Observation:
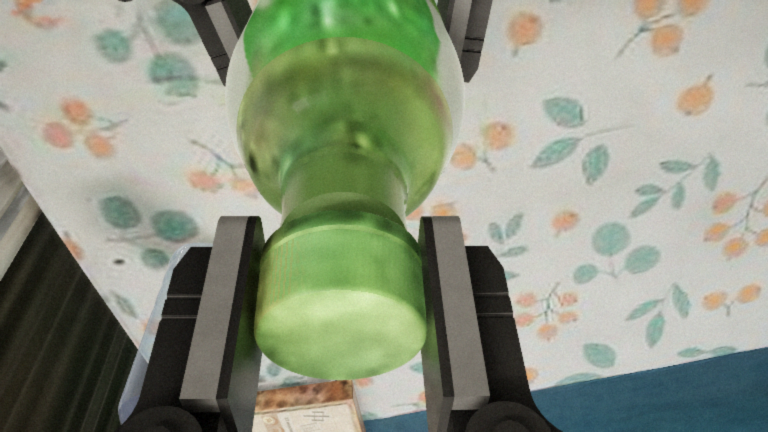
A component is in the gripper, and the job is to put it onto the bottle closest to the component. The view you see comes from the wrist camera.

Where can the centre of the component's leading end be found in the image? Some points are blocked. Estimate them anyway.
(342, 263)
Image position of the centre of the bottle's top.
(343, 245)
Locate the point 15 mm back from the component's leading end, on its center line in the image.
(341, 332)
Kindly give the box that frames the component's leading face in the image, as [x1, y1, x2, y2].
[260, 209, 422, 308]
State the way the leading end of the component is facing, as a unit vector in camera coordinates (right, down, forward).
[-0.03, -0.74, 0.67]
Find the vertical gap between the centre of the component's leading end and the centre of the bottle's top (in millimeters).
5 mm
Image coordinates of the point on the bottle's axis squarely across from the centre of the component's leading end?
(342, 262)
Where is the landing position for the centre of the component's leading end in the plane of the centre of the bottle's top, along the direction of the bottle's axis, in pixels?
(342, 246)
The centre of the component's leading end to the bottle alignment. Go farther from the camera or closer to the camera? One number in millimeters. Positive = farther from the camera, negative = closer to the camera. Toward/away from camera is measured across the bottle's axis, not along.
0
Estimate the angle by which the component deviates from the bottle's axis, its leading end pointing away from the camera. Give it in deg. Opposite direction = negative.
-11
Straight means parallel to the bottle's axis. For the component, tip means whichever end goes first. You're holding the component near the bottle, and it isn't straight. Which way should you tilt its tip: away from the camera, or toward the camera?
away
